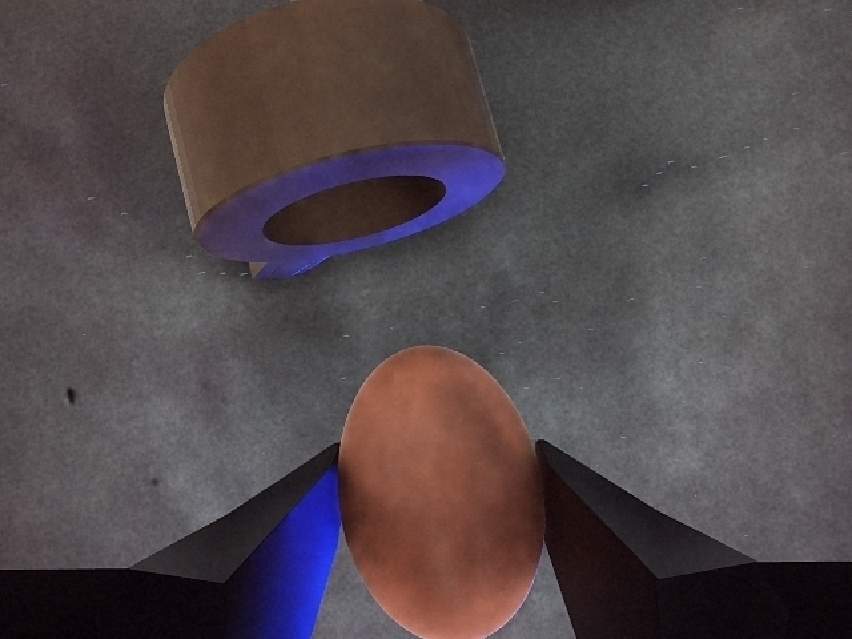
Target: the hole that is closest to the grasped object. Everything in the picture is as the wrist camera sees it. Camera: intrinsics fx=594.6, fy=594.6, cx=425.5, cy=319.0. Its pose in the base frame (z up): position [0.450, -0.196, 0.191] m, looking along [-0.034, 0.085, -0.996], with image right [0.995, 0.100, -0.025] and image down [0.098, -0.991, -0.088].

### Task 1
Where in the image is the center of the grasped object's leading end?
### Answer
[416, 349]
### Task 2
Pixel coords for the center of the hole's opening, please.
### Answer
[356, 214]
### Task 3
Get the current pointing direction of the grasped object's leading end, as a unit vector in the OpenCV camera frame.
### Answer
[-0.17, -0.92, 0.35]
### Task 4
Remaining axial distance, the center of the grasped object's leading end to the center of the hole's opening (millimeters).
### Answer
34.8 mm
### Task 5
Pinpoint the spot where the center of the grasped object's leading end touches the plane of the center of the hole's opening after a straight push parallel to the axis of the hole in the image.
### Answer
[379, 207]
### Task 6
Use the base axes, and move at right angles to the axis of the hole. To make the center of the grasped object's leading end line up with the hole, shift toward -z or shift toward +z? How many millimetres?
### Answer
-z, 0.2 mm
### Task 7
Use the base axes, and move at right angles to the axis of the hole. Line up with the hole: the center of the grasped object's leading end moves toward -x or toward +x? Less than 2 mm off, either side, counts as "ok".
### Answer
-x
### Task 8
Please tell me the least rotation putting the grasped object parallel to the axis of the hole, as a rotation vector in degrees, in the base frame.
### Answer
[14, 5, 5]
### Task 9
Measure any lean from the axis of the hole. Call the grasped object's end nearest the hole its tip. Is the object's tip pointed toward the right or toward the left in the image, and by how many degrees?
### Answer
Toward the right, 5.3°
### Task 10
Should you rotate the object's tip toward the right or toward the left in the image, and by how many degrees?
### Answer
Toward the left, 5.3°
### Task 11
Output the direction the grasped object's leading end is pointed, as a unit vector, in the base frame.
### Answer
[-0.27, 0.93, -0.26]
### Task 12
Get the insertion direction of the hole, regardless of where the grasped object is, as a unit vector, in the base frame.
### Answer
[-0.35, 0.94, 0.00]
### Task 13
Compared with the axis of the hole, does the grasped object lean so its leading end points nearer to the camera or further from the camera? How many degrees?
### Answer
further, 14.9 deg
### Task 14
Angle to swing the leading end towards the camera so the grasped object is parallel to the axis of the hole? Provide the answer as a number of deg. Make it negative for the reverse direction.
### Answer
14.9
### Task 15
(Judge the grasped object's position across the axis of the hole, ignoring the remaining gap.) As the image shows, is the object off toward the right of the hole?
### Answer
Yes
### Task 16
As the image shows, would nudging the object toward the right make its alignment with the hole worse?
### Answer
Yes
